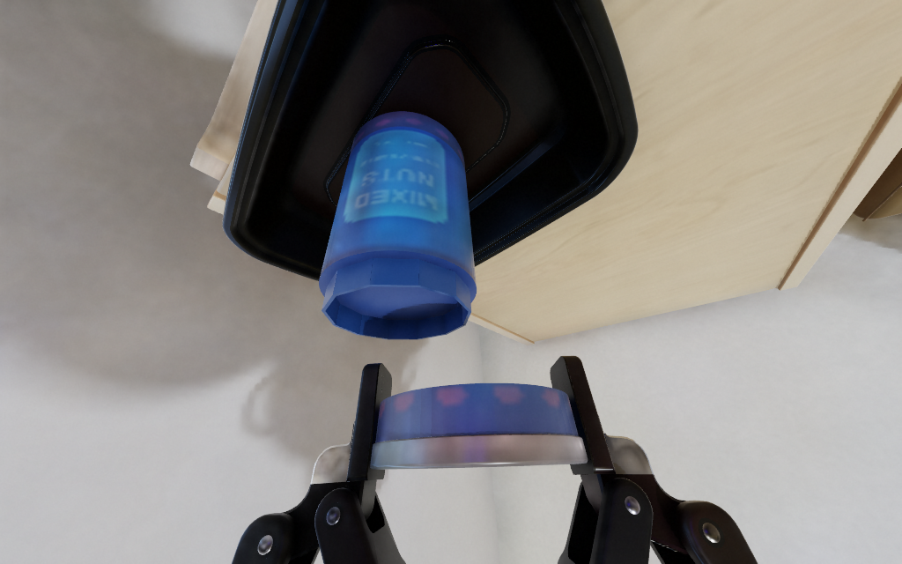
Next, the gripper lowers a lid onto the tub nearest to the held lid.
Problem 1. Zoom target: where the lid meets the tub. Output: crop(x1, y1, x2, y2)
crop(230, 80, 710, 560)
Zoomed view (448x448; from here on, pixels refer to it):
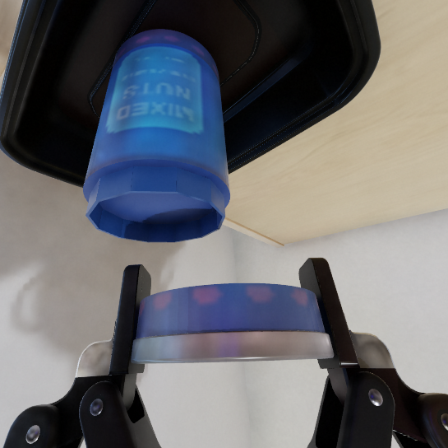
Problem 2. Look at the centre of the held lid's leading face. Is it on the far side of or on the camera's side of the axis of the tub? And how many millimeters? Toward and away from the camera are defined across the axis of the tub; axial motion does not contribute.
1.0 mm to the far side
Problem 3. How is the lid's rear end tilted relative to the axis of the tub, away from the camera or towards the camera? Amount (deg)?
5° towards
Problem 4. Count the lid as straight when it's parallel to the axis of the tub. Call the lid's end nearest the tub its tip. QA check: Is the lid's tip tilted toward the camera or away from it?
The tip is tilted 5° away from the camera.
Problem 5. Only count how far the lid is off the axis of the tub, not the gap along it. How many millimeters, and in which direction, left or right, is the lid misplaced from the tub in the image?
31.1 mm, right
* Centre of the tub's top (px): x=158, y=223
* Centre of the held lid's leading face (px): x=226, y=304
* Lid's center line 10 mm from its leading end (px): x=228, y=330
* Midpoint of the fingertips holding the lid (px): x=222, y=250
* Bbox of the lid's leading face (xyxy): [140, 283, 315, 316]
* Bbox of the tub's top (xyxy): [86, 192, 223, 242]
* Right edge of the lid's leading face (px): x=308, y=302
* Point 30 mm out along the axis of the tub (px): x=155, y=288
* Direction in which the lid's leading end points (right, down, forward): [-0.02, -0.82, 0.57]
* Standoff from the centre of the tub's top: 37.4 mm
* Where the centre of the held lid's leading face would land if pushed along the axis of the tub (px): x=220, y=223
